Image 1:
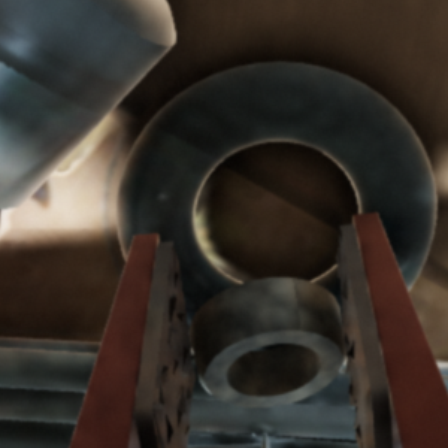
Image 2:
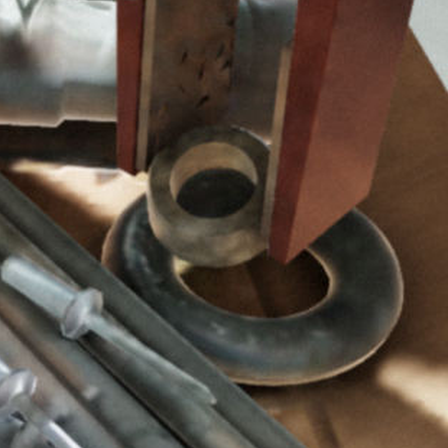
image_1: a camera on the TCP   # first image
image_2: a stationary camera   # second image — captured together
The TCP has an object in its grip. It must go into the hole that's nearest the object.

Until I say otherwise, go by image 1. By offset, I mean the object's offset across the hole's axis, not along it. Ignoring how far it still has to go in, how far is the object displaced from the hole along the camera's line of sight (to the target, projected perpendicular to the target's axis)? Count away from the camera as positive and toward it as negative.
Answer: +9.2 mm
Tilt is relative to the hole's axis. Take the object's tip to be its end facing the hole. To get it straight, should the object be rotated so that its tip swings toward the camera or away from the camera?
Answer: Away from the camera
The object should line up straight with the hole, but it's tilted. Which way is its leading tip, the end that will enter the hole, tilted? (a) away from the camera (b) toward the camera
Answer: b
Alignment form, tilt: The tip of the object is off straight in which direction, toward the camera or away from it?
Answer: The tip is off straight by 26° toward the camera.
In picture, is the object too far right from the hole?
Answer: No
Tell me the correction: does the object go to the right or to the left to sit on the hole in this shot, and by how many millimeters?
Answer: To the right, 3.4 millimeters
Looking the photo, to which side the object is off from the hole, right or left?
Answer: Left
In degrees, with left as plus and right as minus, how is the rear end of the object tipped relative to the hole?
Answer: -5°
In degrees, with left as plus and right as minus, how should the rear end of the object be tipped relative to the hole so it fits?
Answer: +5°
